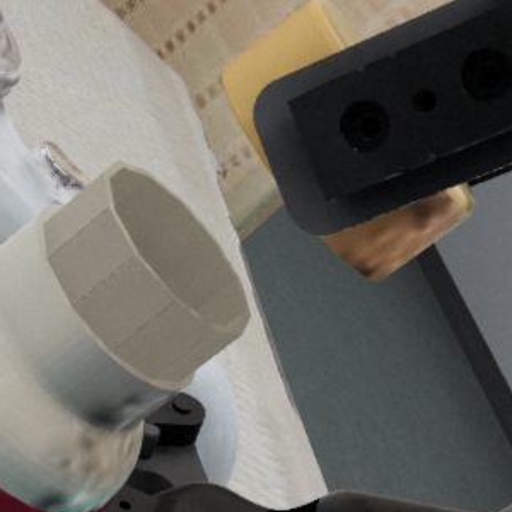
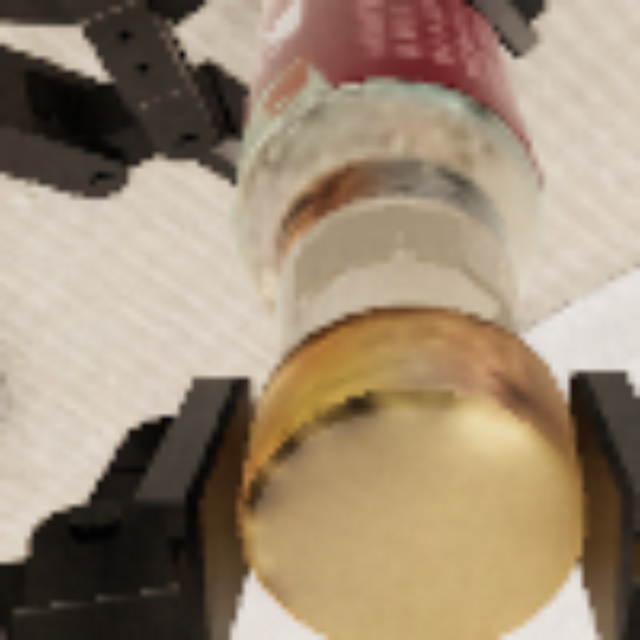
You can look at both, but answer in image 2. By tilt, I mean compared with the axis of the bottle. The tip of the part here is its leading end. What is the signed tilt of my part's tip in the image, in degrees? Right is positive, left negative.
4°
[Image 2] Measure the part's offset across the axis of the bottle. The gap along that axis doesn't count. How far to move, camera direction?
3.3 mm away from the camera.
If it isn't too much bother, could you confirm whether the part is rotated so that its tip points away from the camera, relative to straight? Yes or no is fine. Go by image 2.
Yes
